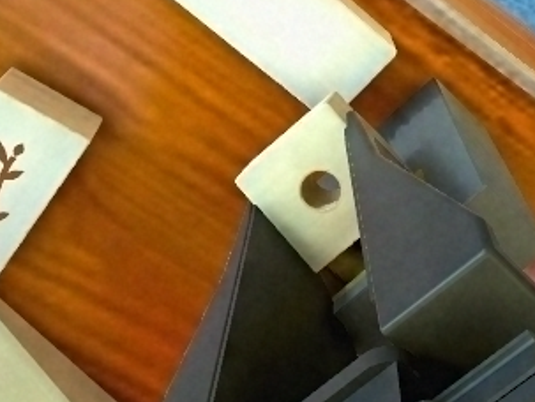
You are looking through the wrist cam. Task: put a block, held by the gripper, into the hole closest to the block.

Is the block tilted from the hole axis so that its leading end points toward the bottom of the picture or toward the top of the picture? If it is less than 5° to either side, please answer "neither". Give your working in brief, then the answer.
Leading end at [365, 225]
30 mm back along its center line: [285, 133]
If it were straight, that would be at [278, 150]
The difference has a component of 17.5 px toward the top of the picture
At about 4.22 px/mm, that's 17.5 / 4.22 = 4.1 mm
Its tail end leans asin(4.1 / 30) = 8° that way, so its leading end points toward the bottom of the picture
Answer: Down

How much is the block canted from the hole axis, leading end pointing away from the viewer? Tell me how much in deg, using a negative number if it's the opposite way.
-16

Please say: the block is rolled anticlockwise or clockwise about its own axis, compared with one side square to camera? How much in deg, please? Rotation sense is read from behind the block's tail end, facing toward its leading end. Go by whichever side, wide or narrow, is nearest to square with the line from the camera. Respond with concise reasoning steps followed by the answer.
Across its leading end, its midline runs from [319, 262] to [411, 187]
Square to the camera, that would run from [318, 269] to [410, 182]
So it's rolled about 19° clockwise
Answer: 19° clockwise

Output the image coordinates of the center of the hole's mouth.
[368, 241]

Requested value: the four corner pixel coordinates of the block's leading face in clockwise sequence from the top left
[325, 250], [413, 177], [410, 197], [314, 275]

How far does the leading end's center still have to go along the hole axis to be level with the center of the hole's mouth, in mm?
3.5 mm

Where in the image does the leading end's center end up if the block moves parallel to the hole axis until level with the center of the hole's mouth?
[374, 233]

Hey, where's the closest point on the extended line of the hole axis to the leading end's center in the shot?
[358, 233]
